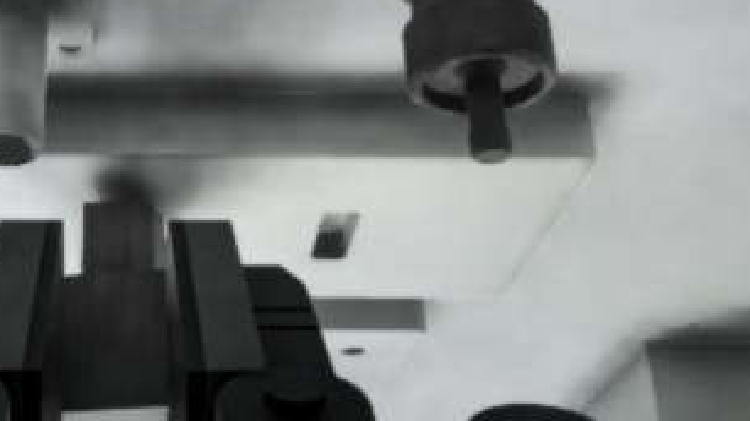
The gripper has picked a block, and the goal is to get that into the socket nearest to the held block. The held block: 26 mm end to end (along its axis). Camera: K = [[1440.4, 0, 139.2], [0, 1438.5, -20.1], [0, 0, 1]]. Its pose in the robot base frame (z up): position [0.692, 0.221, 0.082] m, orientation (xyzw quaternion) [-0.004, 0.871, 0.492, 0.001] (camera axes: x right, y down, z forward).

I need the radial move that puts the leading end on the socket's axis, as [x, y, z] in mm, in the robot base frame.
[0.5, 8.8, 0.0]
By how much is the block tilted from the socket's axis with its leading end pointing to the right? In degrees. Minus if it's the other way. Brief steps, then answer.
Leading end at (129, 231)
20 mm back along its center line: (128, 390)
If it were straight, that would be at (127, 395)
The difference has a component of 0.3 px to the right
At about 8.73 px/mm, that's 0.3 / 8.73 = 0.0 mm
Its back end leans asin(0.0 / 20) = 0° that way
=> 0
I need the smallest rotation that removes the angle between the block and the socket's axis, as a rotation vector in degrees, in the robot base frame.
[-5, 0, 0]
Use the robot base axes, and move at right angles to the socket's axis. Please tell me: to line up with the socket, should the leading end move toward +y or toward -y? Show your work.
Move to the right ≈ -0.5 mm, along [-1.00, 0.00, 0.00]
Move further from the camera ≈ 8.8 mm, along [0.00, 1.00, 0.00]
y: -0.5 × 0.0 + 8.8 × 1.0 = 8.8 mm
=> +y
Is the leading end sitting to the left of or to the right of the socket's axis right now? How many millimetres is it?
0.5 mm right
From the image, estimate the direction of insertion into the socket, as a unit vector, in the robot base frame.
[0.00, 0.00, -1.00]
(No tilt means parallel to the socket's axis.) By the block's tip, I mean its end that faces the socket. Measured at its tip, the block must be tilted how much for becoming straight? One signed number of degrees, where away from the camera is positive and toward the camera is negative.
-5°
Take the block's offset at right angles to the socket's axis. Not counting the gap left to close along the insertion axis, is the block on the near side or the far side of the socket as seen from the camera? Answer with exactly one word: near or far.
near
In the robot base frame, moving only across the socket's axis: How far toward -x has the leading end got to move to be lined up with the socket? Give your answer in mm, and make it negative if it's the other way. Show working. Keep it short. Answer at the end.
Move to the right ≈ -0.5 mm, along [-1.00, 0.00, 0.00]
Move further from the camera ≈ 8.8 mm, along [0.00, 1.00, 0.00]
x: -0.5 × -1.0 + 8.8 × 0.0 = 0.5 mm
=> -0.5
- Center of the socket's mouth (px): (125, 233)
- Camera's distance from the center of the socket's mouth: 18.8 cm
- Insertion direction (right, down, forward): [0.00, -0.86, 0.52]
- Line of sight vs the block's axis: 64°
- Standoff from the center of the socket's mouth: 3.1 mm
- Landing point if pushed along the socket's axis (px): (129, 207)
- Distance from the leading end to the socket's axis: 8.9 mm
